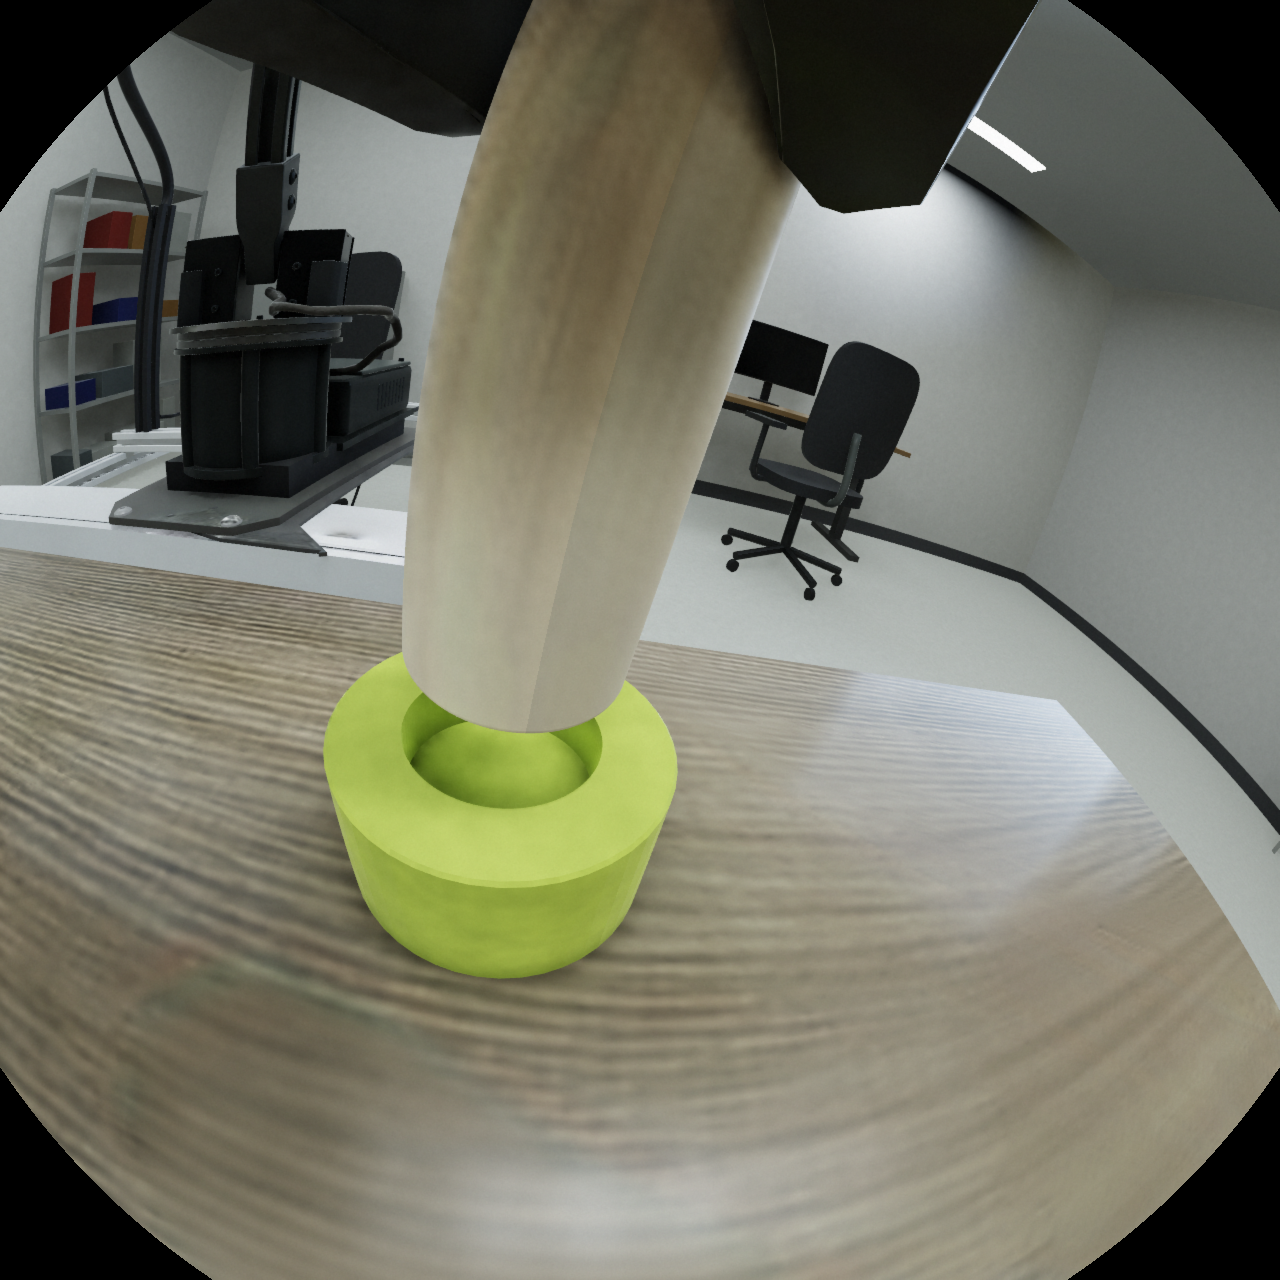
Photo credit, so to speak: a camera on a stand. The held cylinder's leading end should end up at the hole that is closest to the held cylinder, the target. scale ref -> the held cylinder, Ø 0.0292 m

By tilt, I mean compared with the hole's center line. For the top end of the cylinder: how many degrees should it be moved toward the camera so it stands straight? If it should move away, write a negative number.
-6°

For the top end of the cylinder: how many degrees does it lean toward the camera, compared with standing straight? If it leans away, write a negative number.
+6°

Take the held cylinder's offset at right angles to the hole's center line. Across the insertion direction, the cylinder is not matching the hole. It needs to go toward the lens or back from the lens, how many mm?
Back from the lens, 4.4 mm.

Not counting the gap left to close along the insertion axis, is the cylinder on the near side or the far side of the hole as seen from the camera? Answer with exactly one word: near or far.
near

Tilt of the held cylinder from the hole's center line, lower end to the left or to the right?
left

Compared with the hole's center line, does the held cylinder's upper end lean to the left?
no
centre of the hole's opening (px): (502, 730)
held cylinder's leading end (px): (514, 651)
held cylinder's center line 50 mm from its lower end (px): (616, 234)
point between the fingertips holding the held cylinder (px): (680, 86)
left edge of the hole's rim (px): (402, 720)
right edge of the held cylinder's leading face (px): (623, 666)
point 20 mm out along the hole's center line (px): (511, 617)
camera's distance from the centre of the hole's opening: 8.3 cm
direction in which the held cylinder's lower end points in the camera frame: [-0.28, 0.78, 0.56]
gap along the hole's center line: 1.76 cm
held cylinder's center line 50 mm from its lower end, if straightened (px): (582, 235)
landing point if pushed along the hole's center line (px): (506, 750)
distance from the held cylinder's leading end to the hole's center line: 0.45 cm
